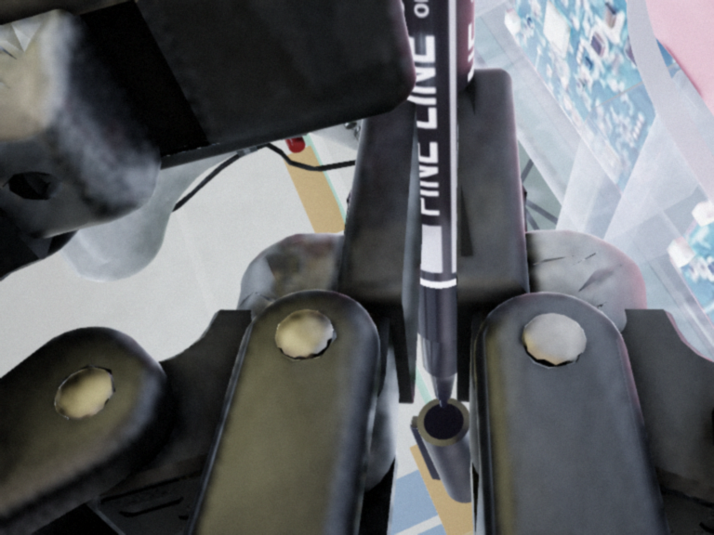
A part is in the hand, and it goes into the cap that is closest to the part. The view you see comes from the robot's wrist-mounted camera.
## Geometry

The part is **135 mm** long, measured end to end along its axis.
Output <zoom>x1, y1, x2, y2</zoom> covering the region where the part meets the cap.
<zoom>340, 300, 510, 470</zoom>
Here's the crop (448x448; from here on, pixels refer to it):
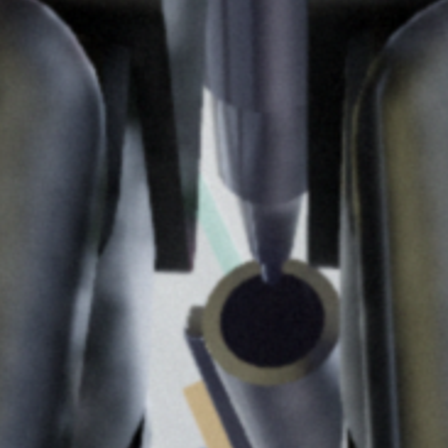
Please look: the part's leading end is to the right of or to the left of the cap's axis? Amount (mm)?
0.9 mm right
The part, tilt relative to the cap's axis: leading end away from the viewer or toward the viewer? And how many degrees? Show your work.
Leading end at [272, 282]
20 mm back along its center line: [267, 117]
If it were straight, that would be at [225, 141]
The difference has a component of 11.4 px away from the viewer
At about 12.2 px/mm, that's 11.4 / 12.2 = 0.9 mm
Its rear end leans asin(0.9 / 20) = 3° that way, so its leading end points toward the viewer
Answer: 3° toward
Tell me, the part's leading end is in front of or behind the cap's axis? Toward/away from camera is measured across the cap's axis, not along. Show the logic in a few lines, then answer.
Leading end at [272, 282], cap at [271, 319]
Gap along the axis ≈ 2.8 mm
Pushed straight in, it lands at [277, 299]
Its miss has a component of 16.8 px away from the viewer
Scale that way ≈ 11.67 px/mm
Offset = 16.8 / 11.67 = 1.4 mm
Answer: behind
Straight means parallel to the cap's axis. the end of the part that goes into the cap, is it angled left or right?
left
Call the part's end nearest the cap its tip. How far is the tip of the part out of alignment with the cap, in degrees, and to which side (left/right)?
9 degrees, left
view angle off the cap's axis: 28°
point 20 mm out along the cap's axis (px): [225, 184]
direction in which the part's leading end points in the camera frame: [0.11, 0.71, 0.70]
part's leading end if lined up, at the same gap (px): [265, 302]
